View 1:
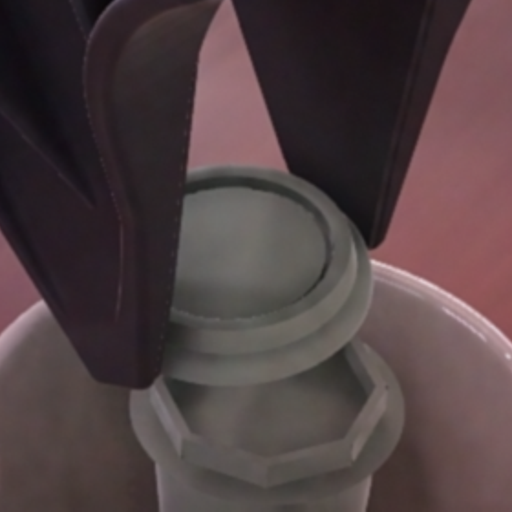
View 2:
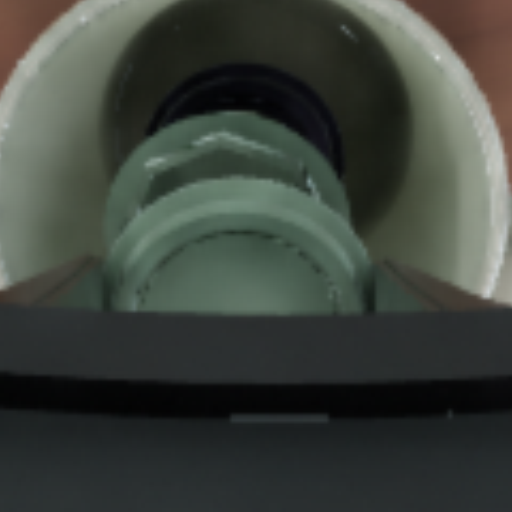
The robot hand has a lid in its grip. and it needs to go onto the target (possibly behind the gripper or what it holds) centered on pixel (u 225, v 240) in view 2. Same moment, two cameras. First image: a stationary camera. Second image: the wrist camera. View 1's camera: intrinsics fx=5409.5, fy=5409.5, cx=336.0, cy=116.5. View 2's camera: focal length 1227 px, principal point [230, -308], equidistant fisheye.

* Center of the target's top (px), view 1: [268, 382]
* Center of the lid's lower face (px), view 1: [231, 286]
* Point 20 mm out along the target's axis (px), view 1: [273, 268]
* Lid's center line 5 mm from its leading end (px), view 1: [230, 257]
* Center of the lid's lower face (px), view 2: [238, 306]
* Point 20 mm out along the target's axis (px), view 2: [216, 283]
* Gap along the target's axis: 15 mm
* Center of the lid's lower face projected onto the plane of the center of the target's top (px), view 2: [243, 272]
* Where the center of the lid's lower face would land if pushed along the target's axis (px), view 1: [228, 370]
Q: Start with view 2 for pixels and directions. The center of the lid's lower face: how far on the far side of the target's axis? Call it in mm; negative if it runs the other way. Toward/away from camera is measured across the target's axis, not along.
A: +4
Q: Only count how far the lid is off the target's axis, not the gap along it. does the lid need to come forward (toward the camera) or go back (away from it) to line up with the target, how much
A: forward, 4 mm
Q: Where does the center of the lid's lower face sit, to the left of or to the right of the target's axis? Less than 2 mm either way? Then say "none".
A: Right
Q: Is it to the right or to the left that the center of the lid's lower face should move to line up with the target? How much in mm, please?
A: Left, 3 mm
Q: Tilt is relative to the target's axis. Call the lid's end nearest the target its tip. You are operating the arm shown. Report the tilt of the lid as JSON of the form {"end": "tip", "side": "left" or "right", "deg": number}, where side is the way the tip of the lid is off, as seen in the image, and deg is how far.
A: {"end": "tip", "side": "left", "deg": 3.1}
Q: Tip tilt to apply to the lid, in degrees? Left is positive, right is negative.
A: -3.1°
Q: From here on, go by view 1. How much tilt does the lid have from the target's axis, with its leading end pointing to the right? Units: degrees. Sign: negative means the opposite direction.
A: +2.9
